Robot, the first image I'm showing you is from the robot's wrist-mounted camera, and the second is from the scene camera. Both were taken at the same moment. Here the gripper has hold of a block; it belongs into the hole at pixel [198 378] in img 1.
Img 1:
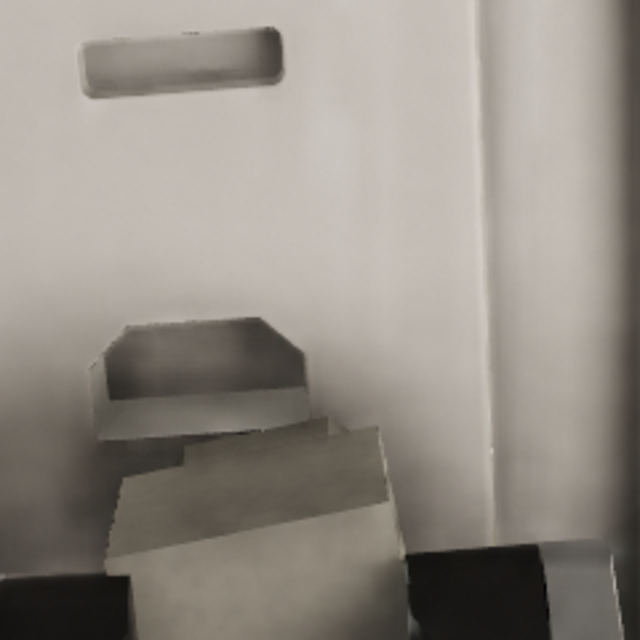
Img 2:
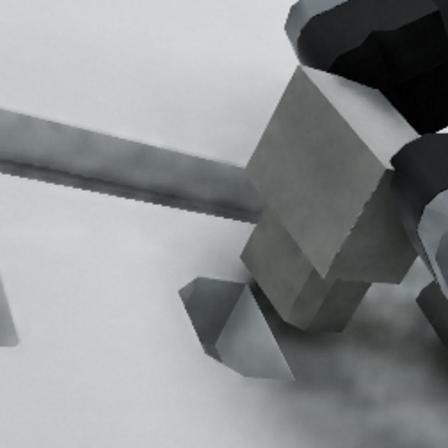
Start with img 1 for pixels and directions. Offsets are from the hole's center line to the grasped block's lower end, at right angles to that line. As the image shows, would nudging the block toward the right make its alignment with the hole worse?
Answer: Yes
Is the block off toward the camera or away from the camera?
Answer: away from the camera
